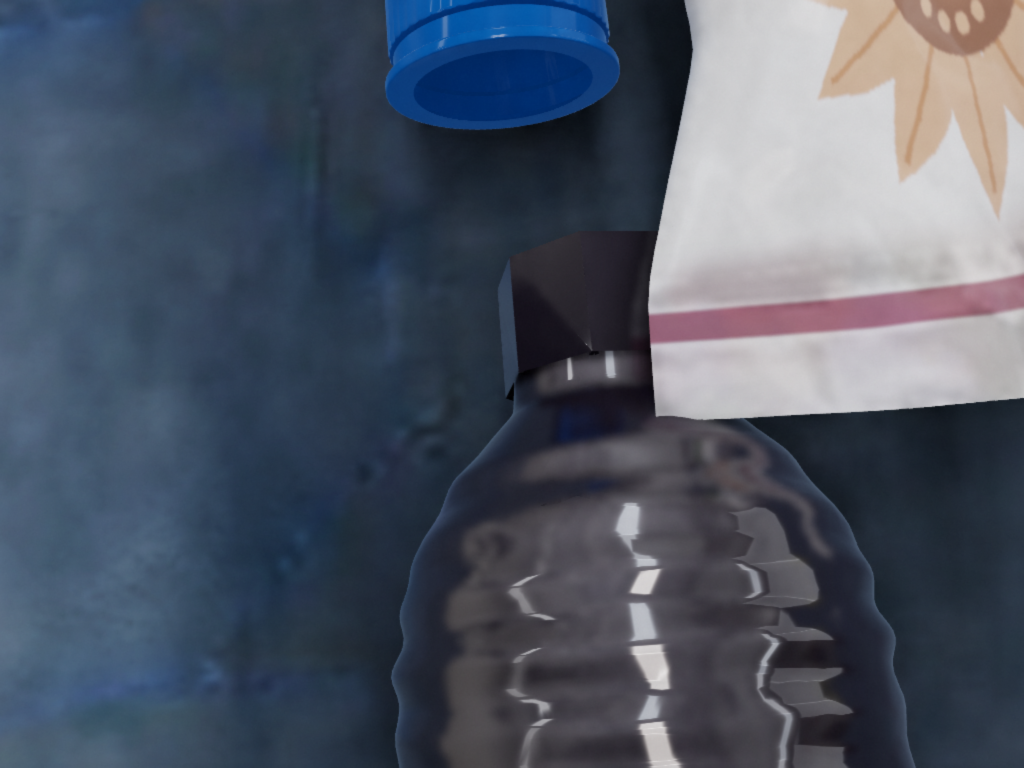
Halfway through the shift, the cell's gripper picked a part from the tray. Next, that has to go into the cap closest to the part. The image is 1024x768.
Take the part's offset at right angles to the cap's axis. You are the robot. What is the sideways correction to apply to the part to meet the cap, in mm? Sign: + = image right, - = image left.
-10 mm

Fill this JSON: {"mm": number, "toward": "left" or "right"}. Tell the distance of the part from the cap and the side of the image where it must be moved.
{"mm": 10, "toward": "left"}

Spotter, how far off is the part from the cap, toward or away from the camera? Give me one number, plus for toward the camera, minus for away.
+9 mm

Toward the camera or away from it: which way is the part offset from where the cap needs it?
Toward

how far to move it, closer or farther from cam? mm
farther, 9 mm

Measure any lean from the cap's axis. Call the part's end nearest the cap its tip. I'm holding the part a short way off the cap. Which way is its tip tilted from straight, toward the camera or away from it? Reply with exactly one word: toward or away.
away

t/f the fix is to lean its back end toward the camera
false
